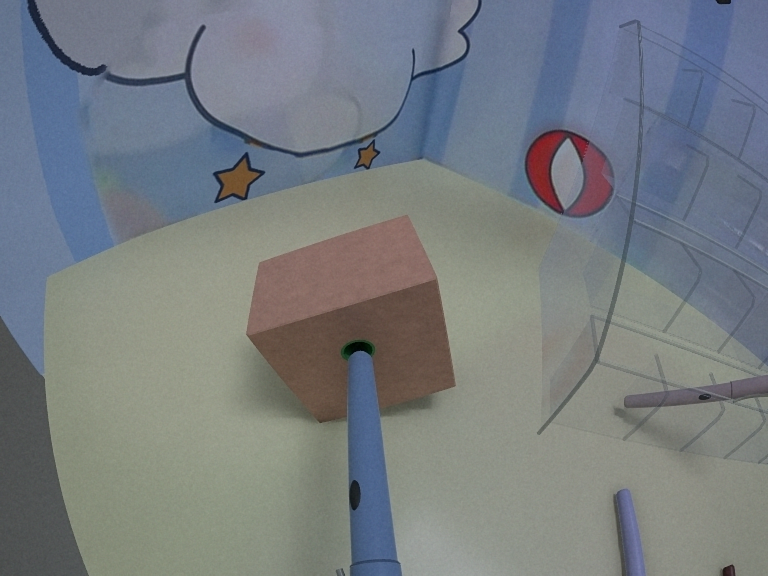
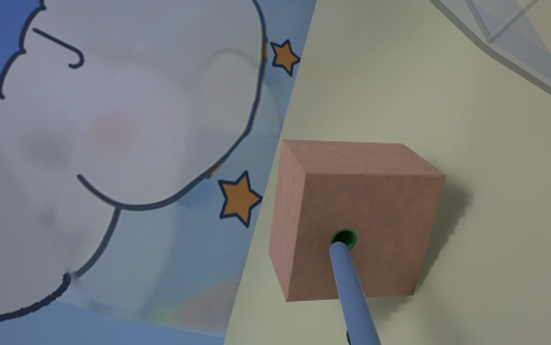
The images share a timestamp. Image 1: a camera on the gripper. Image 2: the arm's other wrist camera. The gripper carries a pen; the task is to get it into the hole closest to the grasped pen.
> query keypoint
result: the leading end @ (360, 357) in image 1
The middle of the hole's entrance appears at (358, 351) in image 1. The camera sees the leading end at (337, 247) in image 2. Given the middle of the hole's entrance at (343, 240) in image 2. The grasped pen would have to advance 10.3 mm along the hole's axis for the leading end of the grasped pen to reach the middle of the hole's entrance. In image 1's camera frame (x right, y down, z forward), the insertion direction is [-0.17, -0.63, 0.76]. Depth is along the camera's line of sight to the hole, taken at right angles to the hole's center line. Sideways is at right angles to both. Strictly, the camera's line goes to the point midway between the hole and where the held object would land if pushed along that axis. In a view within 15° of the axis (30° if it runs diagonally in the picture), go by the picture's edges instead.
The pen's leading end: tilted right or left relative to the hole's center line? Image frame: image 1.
right
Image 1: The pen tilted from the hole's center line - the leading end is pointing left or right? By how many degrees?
4° right
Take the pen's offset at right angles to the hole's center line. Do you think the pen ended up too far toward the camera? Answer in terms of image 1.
Yes
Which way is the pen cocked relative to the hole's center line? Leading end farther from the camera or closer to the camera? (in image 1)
farther
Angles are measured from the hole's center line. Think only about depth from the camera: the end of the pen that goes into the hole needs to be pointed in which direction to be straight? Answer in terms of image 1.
Toward the camera
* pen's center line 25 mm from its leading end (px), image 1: (362, 403)
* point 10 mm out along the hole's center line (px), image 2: (350, 250)
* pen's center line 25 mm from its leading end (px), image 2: (345, 276)
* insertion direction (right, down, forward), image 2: [-0.21, -0.39, 0.90]
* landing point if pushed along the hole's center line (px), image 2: (331, 237)
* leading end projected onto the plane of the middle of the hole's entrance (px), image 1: (357, 339)
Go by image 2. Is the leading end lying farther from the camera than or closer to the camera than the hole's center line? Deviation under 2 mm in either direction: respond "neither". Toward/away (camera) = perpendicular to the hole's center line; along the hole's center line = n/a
closer
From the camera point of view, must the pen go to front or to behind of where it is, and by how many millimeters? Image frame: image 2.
To behind, 6 mm
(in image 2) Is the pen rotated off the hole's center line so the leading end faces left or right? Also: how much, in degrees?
9° right
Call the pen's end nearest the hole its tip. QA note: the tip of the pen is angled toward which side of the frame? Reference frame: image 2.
Right
